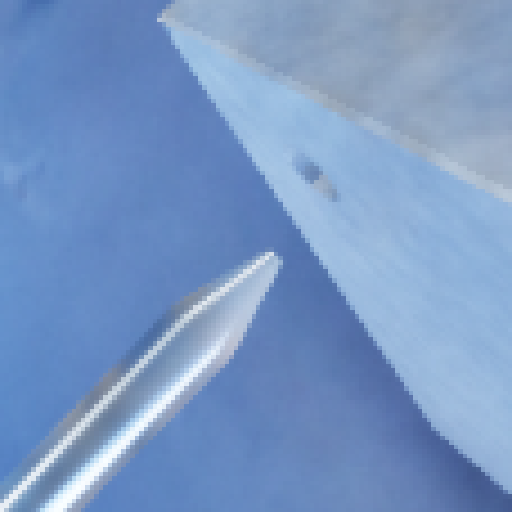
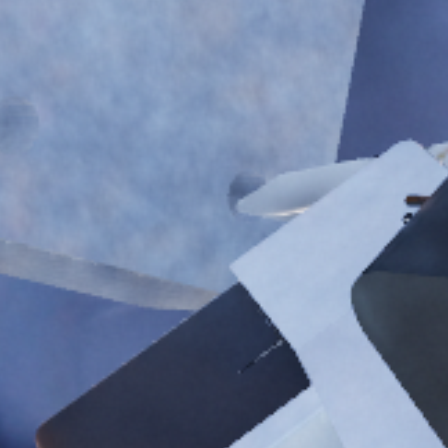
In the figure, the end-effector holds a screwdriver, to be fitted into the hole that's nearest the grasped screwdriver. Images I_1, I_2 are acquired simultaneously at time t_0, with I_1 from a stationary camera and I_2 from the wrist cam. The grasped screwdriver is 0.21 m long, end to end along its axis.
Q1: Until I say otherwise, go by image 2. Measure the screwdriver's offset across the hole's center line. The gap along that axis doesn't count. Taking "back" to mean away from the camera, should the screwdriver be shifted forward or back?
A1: back
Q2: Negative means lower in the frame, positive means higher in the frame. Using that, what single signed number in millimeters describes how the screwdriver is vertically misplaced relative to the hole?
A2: -1.2 mm
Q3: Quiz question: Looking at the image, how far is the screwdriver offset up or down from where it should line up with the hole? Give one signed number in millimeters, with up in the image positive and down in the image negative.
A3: -1.2 mm
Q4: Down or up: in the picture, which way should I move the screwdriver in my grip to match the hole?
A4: up
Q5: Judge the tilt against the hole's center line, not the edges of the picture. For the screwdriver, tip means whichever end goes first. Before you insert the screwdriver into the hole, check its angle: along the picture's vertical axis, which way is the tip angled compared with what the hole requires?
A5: Down
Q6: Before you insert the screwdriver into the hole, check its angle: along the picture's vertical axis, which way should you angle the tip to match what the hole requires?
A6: Up
